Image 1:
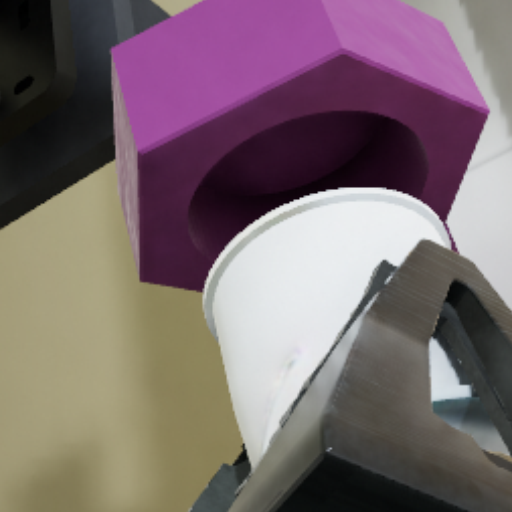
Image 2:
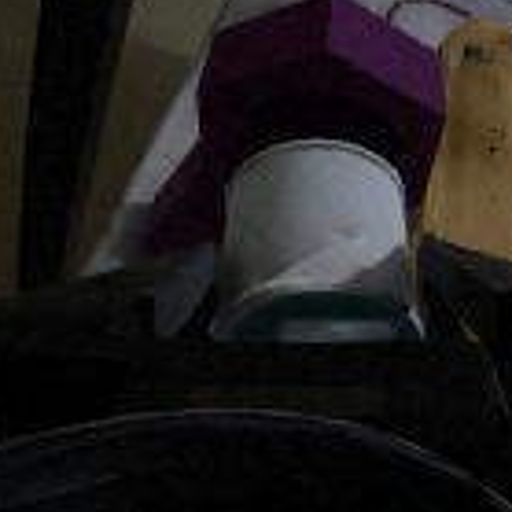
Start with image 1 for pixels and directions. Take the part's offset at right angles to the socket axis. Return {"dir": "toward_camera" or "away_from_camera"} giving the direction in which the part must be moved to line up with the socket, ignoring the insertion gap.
{"dir": "away_from_camera"}
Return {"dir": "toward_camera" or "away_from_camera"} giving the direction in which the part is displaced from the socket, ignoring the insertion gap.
{"dir": "toward_camera"}
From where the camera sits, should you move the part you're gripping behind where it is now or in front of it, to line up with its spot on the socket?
Behind
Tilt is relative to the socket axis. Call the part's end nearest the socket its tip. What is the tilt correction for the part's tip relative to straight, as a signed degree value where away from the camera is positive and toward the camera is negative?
-8°
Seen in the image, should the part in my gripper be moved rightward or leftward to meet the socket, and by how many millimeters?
Rightward, 2.3 mm
